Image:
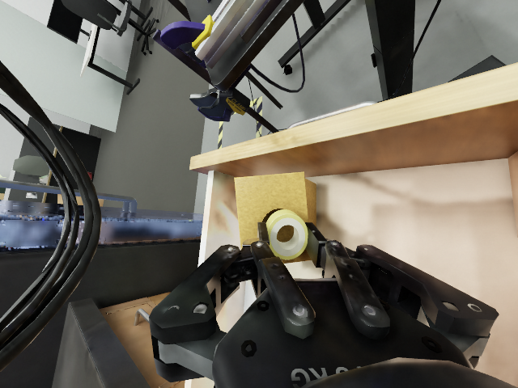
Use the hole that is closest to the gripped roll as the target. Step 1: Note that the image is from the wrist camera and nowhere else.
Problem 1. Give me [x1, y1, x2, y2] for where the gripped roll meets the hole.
[240, 170, 340, 270]
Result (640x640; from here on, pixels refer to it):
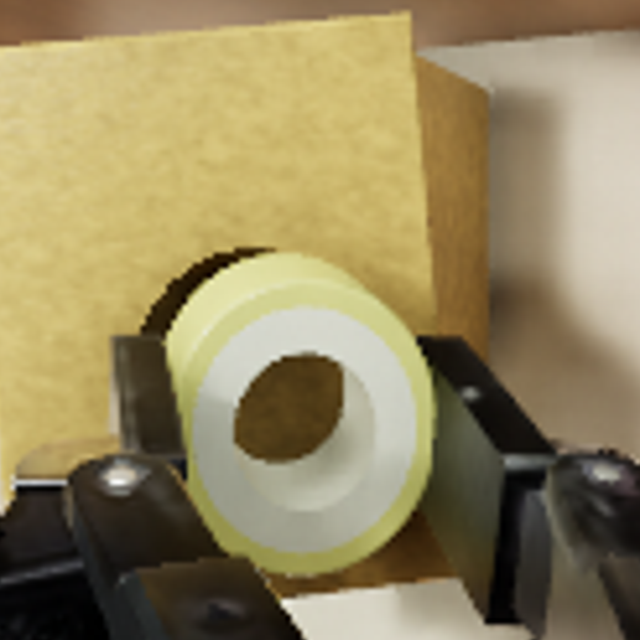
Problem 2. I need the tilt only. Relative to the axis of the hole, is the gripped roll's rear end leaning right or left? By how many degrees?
1° left
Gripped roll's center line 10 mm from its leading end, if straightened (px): (295, 407)
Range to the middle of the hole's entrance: 17.9 cm
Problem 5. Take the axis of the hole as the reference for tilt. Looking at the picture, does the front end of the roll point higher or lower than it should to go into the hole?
higher
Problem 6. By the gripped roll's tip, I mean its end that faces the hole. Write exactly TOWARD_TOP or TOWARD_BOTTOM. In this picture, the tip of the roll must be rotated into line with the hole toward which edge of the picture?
TOWARD_BOTTOM
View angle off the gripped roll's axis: 23°
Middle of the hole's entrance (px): (256, 395)
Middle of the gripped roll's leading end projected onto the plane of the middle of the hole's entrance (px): (273, 384)
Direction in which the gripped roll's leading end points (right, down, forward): [-0.06, -0.15, 0.99]
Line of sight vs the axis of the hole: 16°
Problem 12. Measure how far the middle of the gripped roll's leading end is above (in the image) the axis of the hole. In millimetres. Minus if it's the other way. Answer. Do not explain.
1.6
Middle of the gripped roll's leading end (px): (280, 391)
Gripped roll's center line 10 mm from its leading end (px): (294, 417)
